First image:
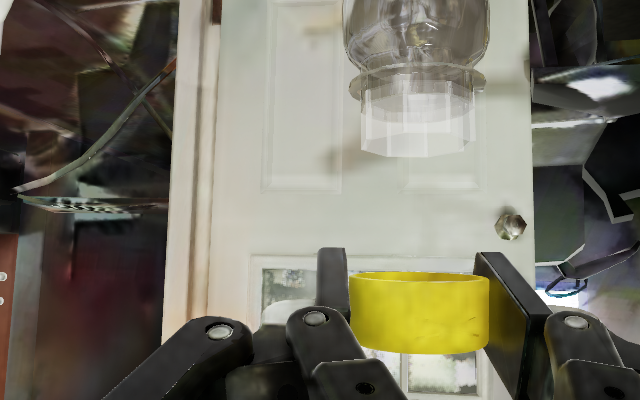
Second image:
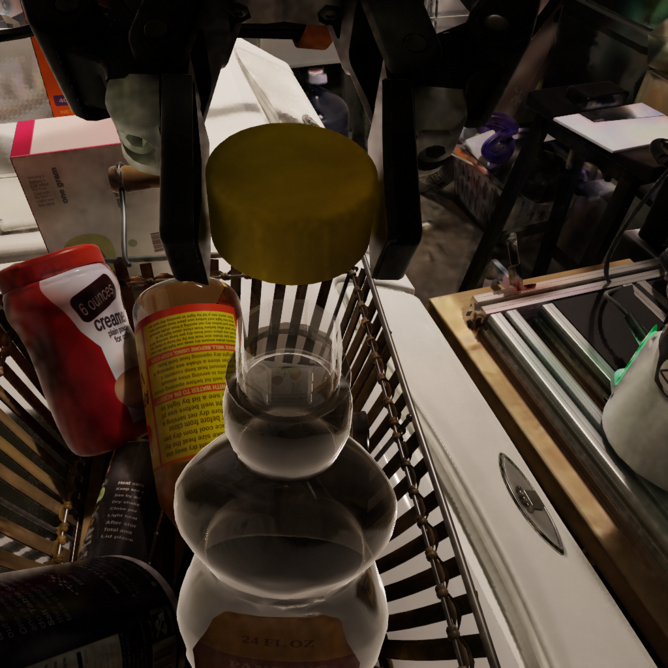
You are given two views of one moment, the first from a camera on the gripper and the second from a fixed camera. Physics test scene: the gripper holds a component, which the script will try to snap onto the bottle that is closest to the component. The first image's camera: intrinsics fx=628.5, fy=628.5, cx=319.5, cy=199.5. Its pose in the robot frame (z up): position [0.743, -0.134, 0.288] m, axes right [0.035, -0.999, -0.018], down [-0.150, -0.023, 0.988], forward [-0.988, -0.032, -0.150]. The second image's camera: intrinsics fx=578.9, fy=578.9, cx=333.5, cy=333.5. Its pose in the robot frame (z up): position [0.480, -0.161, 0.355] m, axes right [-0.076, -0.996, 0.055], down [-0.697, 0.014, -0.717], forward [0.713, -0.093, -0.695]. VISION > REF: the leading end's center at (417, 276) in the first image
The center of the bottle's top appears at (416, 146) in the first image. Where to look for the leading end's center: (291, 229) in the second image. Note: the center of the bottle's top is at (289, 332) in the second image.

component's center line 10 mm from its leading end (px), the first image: (417, 316)
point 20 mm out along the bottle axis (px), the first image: (417, 224)
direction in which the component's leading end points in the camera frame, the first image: [0.01, -1.00, 0.05]
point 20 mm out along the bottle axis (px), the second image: (289, 271)
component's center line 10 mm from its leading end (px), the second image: (292, 191)
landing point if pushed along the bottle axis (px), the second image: (290, 337)
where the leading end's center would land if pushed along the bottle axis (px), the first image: (417, 147)

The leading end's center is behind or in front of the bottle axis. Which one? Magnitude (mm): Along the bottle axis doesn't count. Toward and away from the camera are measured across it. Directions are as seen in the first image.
2 mm behind

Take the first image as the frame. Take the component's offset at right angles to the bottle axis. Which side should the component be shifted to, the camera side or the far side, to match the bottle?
The camera side, 2 mm.

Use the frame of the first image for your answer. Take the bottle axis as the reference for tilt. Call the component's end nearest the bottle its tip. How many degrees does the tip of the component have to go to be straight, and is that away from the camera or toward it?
6°, away from the camera

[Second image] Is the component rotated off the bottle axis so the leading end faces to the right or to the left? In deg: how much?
1° left

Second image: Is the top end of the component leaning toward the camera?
Yes

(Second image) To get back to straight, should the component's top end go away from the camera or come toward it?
Away
